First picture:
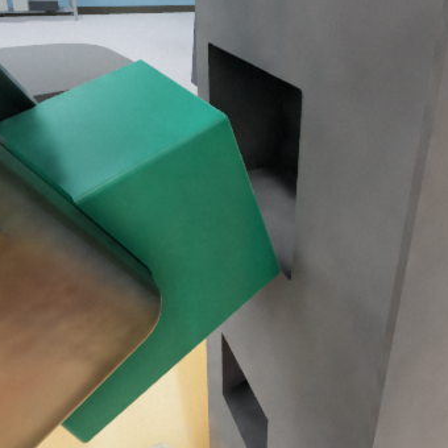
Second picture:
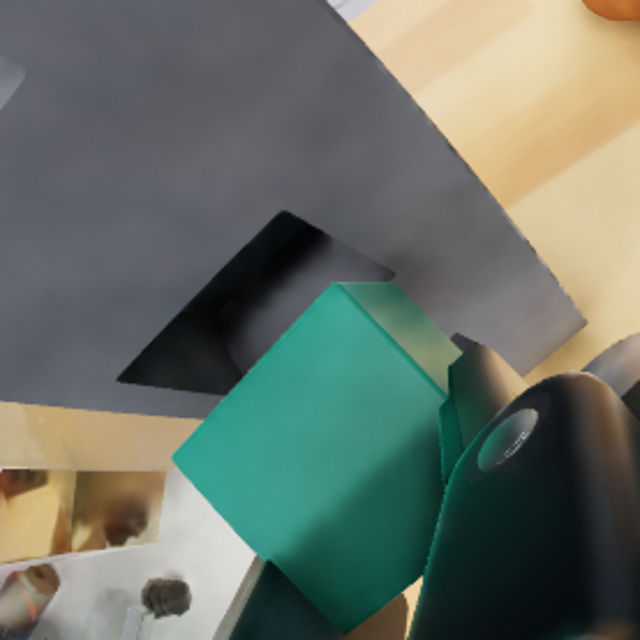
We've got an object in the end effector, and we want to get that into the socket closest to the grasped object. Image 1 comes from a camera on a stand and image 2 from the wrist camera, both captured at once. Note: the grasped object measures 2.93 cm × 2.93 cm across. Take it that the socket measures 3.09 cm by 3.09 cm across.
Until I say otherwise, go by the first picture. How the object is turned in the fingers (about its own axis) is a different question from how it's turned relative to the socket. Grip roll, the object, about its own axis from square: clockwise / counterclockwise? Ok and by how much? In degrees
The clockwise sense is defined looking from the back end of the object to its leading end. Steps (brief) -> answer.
Across its leading end, its midline runs from (176, 79) to (233, 221)
Square in the fingers, that would run from (175, 79) to (234, 222)
So it's rolled about 1° clockwise
=> clockwise, 1°
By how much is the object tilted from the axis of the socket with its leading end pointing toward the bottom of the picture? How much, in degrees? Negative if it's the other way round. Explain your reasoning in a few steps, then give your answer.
Leading end at (208, 158)
10 mm back along its center line: (149, 195)
If it were straight, that would be at (142, 175)
The difference has a component of 21.3 px toward the bottom of the picture
At about 6.93 px/mm, that's 21.3 / 6.93 = 3.1 mm
Its back end leans asin(3.1 / 10) = 18° that way, so its leading end points toward the top of the picture
=> -18
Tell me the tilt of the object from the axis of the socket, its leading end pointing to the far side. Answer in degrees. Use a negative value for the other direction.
-5
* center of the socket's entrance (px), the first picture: (244, 149)
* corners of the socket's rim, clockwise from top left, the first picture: (207, 41), (302, 90), (290, 282), (211, 183)
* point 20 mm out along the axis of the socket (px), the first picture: (117, 181)
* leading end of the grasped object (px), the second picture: (290, 360)
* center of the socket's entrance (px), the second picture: (266, 323)
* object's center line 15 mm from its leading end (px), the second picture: (370, 444)
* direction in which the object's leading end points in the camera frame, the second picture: [-0.69, -0.71, 0.14]
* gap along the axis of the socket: 6.6 mm
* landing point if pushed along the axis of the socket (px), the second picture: (267, 321)
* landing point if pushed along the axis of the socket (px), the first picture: (245, 149)
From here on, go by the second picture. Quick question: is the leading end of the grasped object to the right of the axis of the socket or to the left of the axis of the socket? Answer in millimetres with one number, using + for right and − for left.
+0.2
